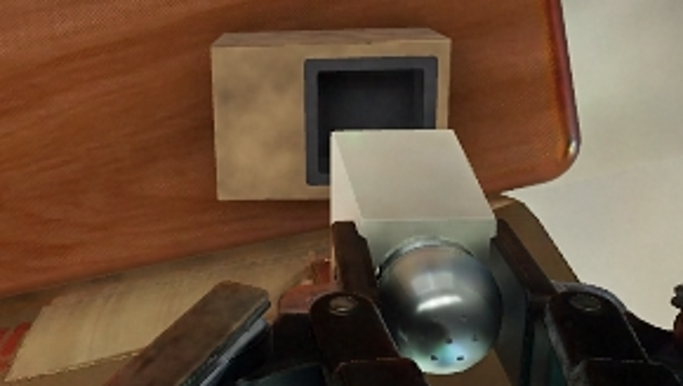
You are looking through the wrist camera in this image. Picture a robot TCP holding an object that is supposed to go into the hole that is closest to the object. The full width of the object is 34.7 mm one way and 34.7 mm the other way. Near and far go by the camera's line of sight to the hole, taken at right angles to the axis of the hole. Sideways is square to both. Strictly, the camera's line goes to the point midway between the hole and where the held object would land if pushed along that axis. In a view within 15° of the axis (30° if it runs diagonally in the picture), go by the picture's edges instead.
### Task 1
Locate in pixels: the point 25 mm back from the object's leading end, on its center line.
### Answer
(403, 220)
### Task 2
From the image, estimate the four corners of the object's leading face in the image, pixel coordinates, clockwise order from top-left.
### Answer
(330, 130), (453, 128), (447, 239), (330, 240)
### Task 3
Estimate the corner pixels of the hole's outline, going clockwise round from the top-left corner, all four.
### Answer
(316, 71), (424, 68), (422, 171), (318, 173)
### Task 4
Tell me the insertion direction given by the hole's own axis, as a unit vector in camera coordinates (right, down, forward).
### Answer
[0.05, -0.24, 0.97]
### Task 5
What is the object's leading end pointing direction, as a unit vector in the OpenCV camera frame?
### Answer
[0.04, -0.30, 0.95]
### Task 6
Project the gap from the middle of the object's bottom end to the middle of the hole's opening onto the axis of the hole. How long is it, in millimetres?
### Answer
Hard to tell from nearly end-on: roughly 29 to 55 mm. A look from the side would help.
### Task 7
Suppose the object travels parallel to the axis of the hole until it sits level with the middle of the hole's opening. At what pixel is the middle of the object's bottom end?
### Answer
(377, 155)
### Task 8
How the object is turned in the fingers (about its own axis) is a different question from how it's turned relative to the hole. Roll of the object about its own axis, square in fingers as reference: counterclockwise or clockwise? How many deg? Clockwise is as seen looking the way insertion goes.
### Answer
0°
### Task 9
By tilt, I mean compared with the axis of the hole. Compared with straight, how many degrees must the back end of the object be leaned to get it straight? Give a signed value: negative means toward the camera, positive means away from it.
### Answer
-4°
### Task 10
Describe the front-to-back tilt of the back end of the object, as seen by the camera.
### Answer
Leaning away from the camera
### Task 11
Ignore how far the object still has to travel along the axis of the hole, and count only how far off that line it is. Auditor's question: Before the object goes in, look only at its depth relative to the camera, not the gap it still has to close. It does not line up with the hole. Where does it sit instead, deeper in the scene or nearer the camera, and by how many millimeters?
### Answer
Deeper in the scene, 11.5 mm
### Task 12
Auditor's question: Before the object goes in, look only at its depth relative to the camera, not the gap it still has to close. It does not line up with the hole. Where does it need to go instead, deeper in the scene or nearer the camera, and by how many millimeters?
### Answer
Nearer the camera, 11.5 mm
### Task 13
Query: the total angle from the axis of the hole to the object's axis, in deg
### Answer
4
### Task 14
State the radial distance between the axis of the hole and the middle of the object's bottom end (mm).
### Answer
11.8
